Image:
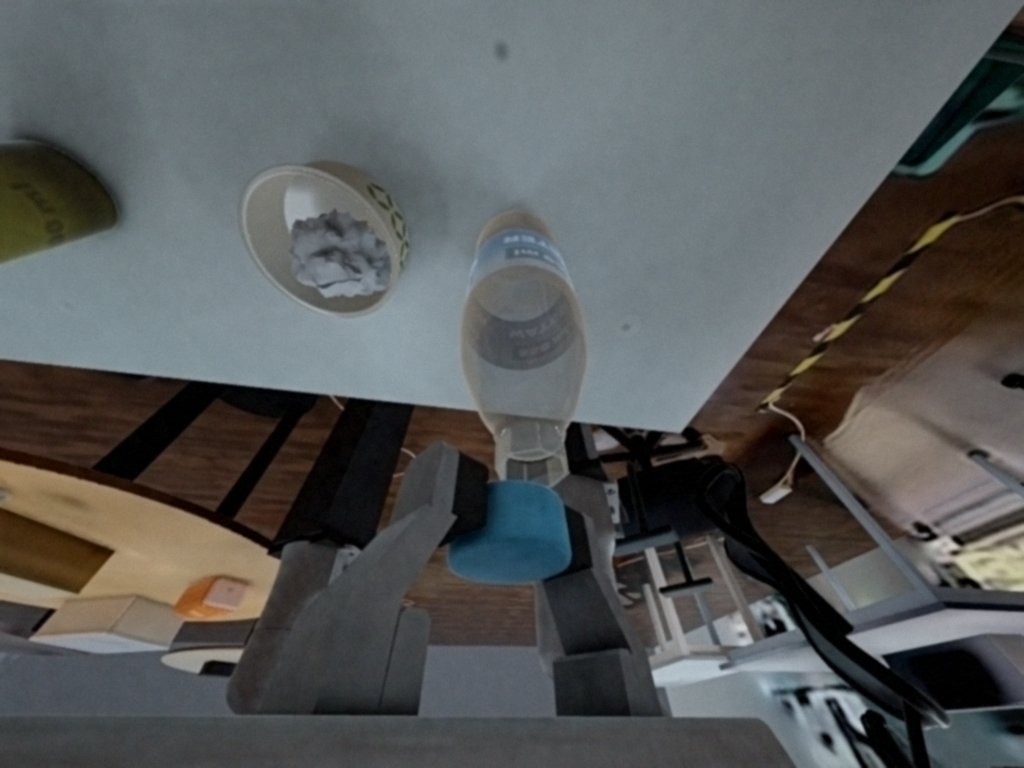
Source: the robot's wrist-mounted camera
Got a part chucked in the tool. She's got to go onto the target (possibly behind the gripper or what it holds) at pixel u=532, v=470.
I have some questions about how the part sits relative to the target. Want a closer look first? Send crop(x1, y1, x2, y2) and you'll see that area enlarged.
crop(380, 360, 660, 640)
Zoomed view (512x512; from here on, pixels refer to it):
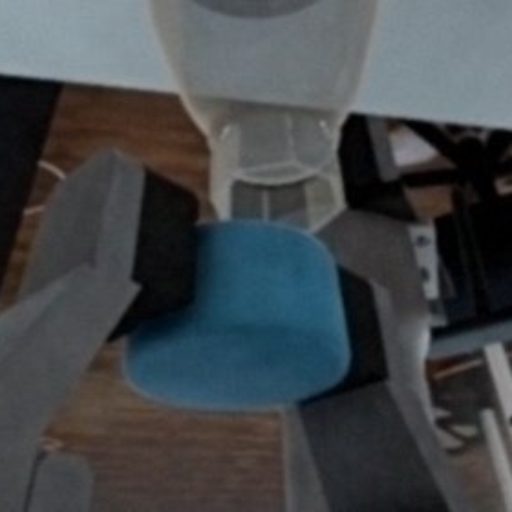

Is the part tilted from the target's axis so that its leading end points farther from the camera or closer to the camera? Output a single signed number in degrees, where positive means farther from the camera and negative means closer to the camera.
-1

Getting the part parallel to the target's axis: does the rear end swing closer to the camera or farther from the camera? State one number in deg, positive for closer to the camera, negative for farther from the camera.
+1

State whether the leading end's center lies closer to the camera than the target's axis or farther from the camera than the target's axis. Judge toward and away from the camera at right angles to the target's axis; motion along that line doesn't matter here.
closer

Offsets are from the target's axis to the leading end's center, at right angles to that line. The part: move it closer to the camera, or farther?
Farther
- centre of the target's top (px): (278, 202)
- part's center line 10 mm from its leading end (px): (236, 337)
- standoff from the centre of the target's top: 17.4 mm
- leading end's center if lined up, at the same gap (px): (285, 294)
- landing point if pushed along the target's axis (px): (234, 176)
